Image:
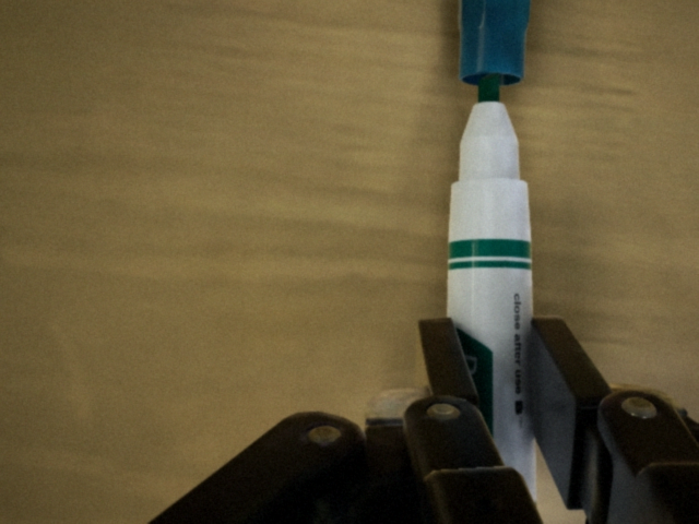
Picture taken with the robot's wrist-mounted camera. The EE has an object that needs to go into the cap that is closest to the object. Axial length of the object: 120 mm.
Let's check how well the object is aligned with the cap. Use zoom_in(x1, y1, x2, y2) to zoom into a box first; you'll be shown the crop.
zoom_in(380, 10, 570, 200)
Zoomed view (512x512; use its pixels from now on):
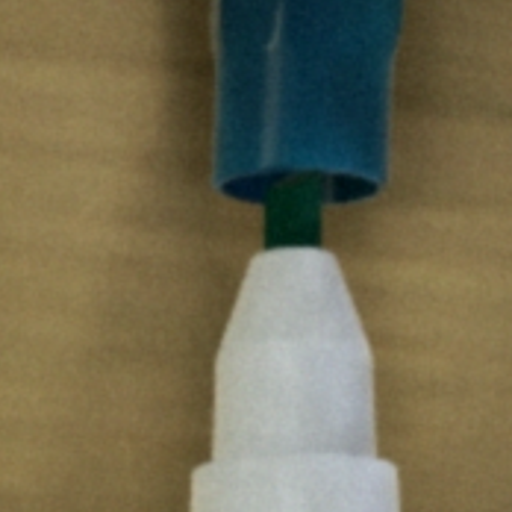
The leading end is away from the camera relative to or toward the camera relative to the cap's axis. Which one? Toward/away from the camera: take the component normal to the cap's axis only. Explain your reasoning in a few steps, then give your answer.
Leading end at (297, 167), cap at (299, 188)
Gap along the axis ≈ 0.5 mm
Pushed straight in, it lands at (297, 160)
Its miss has a component of 28.0 px toward the camera
Scale that way ≈ 2.83 px/mm
Offset = 28.0 / 2.83 = 9.9 mm
So: toward
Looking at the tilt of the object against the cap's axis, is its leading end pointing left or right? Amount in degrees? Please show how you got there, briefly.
Leading end at (297, 167)
20 mm back along its center line: (298, 416)
If it were straight, that would be at (288, 419)
The difference has a component of 9.7 px right
At about 12.88 px/mm, that's 9.7 / 12.88 = 0.8 mm
Its tail end leans asin(0.8 / 20) = 2° that way, so its leading end points left
So: left, 2°
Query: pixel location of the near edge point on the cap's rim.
(300, 170)
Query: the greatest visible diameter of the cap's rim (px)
158 px
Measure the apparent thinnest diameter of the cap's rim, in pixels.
35 px
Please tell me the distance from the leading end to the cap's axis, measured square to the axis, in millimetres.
9.9 mm
